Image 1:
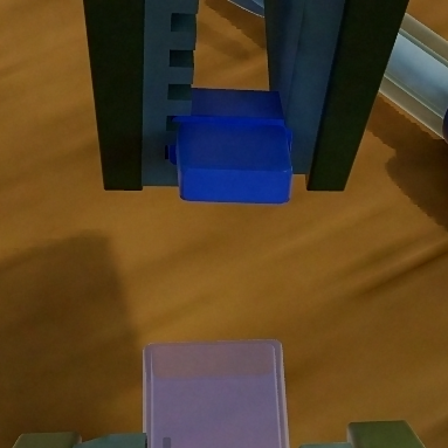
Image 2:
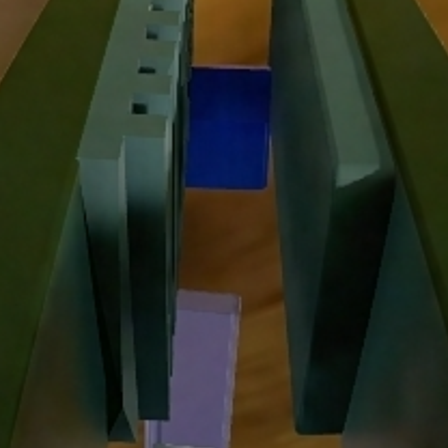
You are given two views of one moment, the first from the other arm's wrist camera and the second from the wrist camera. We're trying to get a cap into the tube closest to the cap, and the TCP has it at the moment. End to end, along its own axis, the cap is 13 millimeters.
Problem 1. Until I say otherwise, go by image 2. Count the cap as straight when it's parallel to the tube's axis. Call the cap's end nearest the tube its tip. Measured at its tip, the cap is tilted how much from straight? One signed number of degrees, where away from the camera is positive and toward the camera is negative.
-11°

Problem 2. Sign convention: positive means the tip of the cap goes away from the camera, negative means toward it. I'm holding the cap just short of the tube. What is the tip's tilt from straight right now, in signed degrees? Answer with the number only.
-11

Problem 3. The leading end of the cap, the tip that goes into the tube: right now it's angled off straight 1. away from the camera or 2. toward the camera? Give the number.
2

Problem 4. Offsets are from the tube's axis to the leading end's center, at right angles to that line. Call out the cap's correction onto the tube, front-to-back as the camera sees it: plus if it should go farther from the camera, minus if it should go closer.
+3 mm

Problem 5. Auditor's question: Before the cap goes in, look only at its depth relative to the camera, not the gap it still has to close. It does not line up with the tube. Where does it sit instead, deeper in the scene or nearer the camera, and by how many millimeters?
Nearer the camera, 3 mm

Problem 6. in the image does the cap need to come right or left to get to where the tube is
left

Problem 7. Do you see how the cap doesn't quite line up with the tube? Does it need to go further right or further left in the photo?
It needs to go further left.

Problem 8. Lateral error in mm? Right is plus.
2 mm
